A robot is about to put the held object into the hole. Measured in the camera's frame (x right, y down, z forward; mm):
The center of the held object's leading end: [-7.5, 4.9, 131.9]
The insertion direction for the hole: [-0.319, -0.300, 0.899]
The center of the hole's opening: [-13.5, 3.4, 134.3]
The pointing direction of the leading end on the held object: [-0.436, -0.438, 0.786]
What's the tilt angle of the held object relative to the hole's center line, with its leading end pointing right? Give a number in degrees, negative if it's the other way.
-8
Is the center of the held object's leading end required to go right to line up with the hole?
No
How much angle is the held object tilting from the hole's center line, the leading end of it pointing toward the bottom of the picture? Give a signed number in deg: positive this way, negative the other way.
-10
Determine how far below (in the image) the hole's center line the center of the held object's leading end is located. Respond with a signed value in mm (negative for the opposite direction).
0.7
